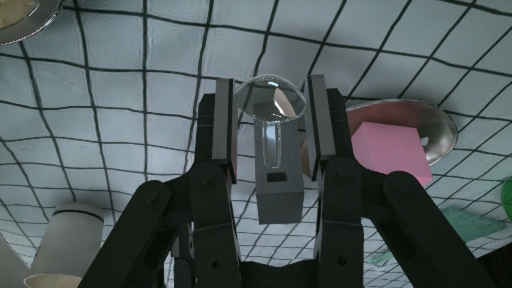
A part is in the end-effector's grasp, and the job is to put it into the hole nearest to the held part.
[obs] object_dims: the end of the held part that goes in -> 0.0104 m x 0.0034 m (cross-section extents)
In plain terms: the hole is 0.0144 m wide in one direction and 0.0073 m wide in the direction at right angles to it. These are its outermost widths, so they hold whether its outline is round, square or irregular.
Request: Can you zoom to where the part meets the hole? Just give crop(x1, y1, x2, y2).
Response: crop(210, 100, 310, 200)
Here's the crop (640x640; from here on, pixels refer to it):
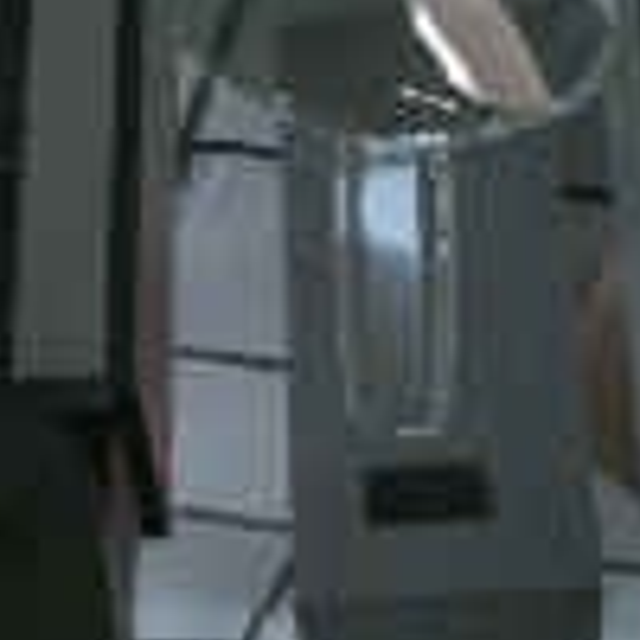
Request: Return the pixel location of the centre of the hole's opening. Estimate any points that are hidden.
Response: (425, 492)
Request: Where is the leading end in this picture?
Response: (399, 420)
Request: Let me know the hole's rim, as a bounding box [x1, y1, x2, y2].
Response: [359, 461, 494, 525]
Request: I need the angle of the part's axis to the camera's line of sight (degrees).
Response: 16°
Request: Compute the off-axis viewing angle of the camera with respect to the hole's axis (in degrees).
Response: 29°
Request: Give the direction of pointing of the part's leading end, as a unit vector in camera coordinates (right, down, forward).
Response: [0.04, 0.32, 0.95]
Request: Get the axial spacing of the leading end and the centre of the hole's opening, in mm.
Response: 5.5 mm
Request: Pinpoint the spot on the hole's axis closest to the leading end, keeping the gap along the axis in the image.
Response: (425, 467)
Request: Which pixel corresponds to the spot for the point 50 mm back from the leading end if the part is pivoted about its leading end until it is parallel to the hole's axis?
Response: (391, 133)
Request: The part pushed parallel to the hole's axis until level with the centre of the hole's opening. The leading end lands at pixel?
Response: (400, 446)
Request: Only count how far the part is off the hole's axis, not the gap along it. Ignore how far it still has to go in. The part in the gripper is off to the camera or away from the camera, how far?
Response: Away from the camera, 5.8 mm.
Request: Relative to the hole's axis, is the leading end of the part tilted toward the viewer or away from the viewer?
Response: away
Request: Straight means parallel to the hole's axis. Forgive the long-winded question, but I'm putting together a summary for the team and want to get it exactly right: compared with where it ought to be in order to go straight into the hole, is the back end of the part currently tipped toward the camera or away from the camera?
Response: Toward
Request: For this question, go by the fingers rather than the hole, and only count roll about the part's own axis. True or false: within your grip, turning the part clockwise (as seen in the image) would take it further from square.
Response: True
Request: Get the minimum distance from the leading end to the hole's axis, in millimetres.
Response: 6.4 mm
